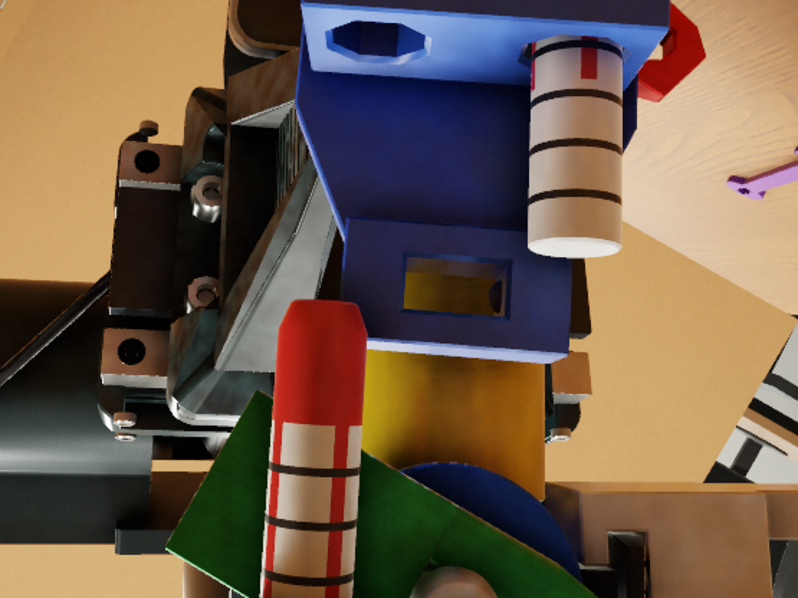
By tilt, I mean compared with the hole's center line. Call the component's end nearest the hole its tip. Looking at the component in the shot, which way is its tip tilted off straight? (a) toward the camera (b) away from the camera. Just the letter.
a
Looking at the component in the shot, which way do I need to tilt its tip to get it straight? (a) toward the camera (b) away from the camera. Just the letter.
b
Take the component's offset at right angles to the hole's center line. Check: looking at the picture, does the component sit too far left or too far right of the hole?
Too far left
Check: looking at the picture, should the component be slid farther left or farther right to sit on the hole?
Farther right
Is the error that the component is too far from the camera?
Yes
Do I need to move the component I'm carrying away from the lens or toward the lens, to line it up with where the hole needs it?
I need to move it toward the lens.
